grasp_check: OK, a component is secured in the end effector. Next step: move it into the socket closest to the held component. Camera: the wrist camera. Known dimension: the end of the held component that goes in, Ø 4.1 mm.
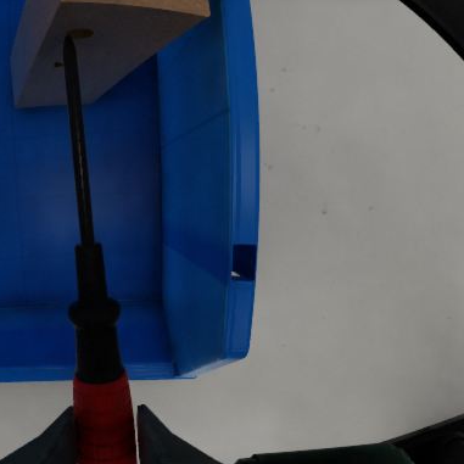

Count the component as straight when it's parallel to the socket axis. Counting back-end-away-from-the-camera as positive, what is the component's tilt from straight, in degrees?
2 degrees
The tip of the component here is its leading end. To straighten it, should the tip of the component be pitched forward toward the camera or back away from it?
The tip should be pitched back away from the camera.
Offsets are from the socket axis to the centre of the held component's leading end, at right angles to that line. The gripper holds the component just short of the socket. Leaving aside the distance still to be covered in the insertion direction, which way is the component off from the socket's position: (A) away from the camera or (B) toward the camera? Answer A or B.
B
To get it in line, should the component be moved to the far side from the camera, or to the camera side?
To the far side from the camera, 4 mm.
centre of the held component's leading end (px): [67, 35]
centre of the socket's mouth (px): [79, 33]
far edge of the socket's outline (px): [79, 38]
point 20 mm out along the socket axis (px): [85, 92]
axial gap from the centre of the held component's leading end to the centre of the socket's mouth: 2 mm
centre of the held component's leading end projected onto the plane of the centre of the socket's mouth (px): [67, 30]
